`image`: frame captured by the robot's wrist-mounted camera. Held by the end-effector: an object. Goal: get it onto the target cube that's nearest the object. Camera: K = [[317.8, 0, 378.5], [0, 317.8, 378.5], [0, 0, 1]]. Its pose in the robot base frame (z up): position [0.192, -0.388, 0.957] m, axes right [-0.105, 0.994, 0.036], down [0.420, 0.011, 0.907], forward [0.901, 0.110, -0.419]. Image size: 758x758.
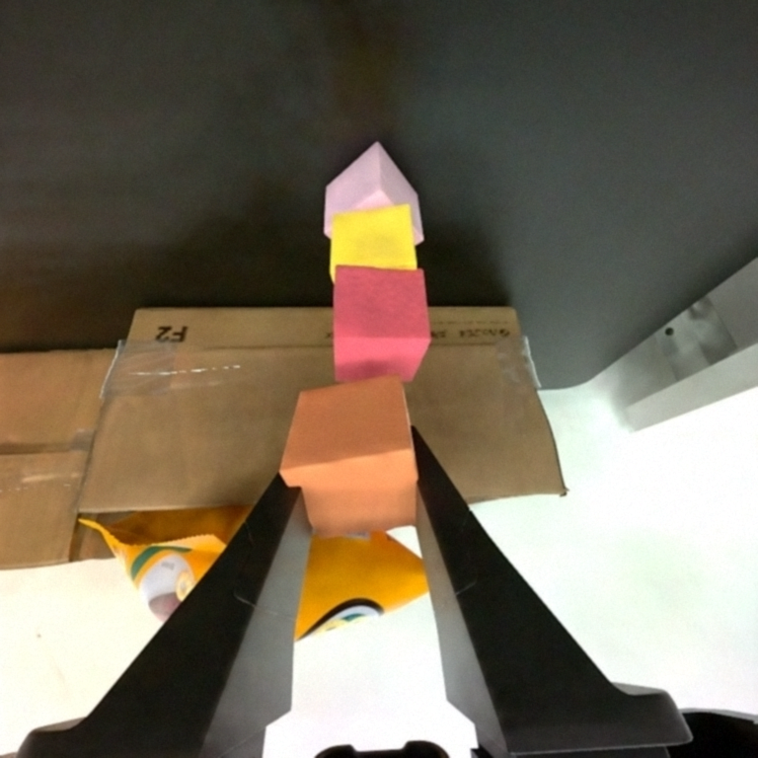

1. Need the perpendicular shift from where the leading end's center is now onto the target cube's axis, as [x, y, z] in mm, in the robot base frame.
[-0.9, 7.3, 0.0]

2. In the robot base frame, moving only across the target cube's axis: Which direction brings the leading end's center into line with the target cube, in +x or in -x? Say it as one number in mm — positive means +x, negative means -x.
-1

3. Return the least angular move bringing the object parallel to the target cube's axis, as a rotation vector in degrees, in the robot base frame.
[-3, 30, 0]

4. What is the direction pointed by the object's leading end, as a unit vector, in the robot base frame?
[0.49, 0.05, -0.87]

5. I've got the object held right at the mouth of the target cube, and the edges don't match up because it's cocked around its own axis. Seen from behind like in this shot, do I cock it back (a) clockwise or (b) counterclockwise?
a

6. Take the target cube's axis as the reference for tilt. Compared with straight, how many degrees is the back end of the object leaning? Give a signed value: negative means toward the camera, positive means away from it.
-30°

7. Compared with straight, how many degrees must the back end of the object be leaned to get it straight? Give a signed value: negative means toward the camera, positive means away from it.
+30°

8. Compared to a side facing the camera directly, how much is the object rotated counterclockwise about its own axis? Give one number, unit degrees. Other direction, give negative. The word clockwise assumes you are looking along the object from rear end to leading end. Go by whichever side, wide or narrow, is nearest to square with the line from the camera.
14

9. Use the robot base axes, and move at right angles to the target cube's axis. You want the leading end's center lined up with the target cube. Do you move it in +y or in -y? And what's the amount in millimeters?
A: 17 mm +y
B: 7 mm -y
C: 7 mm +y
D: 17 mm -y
C

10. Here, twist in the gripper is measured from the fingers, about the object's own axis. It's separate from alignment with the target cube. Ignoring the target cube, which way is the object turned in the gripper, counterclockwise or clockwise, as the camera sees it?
It's turned counterclockwise in the gripper.

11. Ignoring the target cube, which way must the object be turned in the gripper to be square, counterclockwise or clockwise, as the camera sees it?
It must be turned clockwise in the gripper.

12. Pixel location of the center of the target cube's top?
(378, 363)

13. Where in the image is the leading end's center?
(360, 417)

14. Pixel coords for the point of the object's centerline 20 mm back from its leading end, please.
(360, 459)

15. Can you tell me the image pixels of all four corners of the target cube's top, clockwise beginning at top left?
(333, 337), (432, 340), (412, 382), (335, 381)

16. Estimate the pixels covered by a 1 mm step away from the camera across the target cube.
1.1

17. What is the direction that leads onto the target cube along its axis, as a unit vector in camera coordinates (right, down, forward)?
[-0.04, -0.91, 0.42]

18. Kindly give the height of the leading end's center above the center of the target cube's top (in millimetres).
22

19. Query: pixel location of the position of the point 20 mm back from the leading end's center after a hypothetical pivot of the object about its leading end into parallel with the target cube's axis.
(361, 472)

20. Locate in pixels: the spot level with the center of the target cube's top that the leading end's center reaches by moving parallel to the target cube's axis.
(360, 364)

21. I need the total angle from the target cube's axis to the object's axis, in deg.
30
